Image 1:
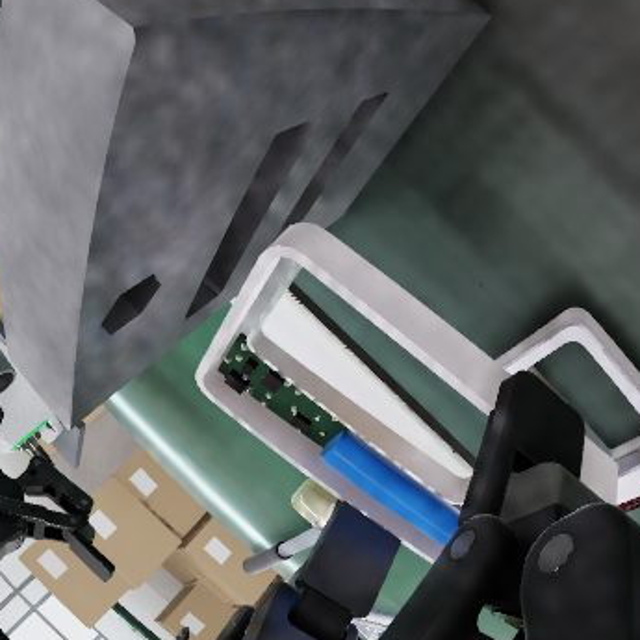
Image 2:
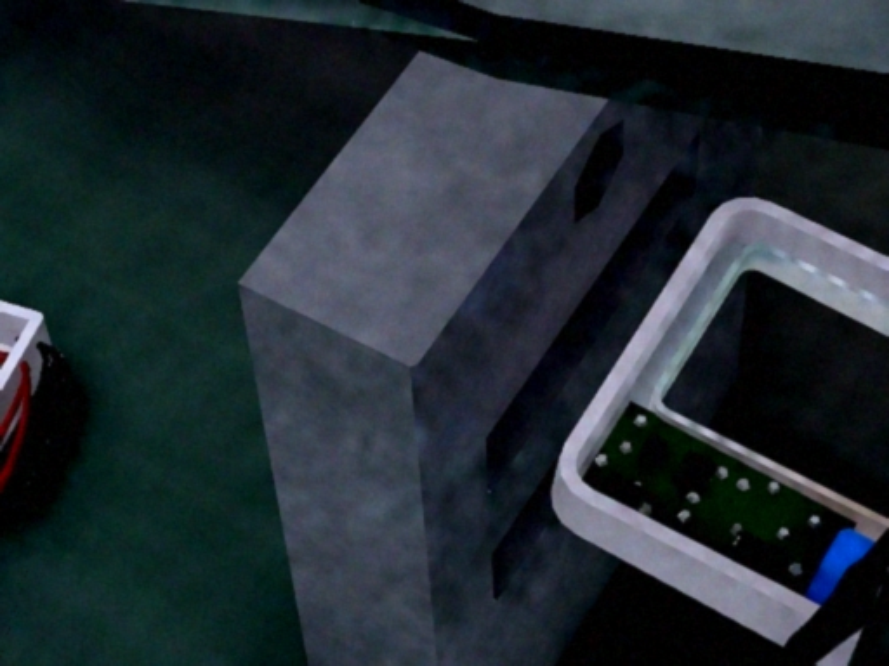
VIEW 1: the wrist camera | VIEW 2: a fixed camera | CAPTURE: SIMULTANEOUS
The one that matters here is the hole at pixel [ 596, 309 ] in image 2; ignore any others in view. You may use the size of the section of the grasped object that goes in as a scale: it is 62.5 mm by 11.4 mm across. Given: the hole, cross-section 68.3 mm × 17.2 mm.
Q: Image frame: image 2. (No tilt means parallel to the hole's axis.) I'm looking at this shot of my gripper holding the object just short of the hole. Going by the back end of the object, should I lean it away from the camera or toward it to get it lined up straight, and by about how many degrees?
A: Toward the camera, 7°
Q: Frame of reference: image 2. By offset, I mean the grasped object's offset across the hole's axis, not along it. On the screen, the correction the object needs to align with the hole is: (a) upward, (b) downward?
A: (a) upward
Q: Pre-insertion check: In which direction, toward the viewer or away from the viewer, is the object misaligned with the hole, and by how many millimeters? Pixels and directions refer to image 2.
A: Toward the viewer, 14.2 mm
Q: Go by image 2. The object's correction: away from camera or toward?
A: Away from the camera.
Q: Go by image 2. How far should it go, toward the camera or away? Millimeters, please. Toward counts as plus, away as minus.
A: -14.2 mm
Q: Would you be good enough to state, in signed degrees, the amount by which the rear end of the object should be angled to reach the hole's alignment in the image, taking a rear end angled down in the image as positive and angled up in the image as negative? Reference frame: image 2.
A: -3°
